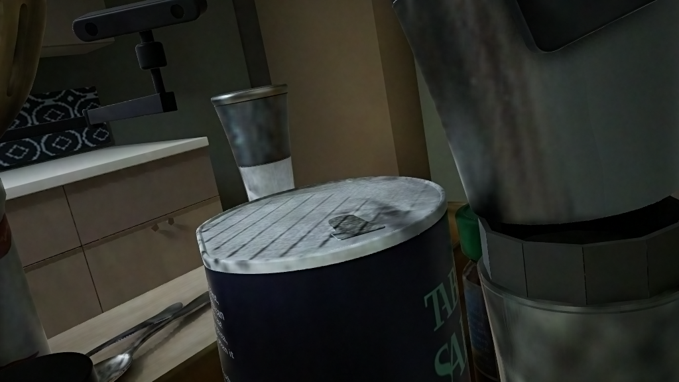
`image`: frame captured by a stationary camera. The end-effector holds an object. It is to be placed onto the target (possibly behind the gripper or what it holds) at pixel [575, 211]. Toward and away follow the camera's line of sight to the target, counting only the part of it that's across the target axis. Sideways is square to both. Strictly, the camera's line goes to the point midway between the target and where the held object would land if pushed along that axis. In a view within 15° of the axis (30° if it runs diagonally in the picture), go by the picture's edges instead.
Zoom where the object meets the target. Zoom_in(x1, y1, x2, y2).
zoom_in(389, 70, 679, 360)
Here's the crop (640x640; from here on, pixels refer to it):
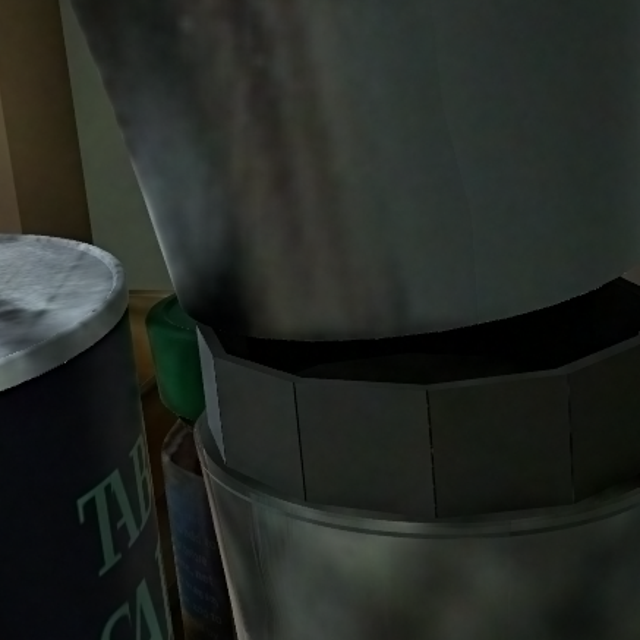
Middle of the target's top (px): (412, 311)
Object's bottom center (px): (396, 259)
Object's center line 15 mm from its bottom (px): (373, 129)
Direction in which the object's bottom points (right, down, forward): [0.26, 0.94, 0.21]
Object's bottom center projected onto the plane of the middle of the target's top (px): (398, 289)
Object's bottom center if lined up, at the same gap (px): (409, 280)
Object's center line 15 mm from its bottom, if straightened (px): (386, 126)
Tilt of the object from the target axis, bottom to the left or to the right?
Right
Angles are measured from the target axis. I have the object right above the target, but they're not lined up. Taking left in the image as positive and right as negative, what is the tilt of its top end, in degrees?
5°
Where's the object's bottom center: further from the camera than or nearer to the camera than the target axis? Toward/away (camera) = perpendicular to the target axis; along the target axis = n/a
Further
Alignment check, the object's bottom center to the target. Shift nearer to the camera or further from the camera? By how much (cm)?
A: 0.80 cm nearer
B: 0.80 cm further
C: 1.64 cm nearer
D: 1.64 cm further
A
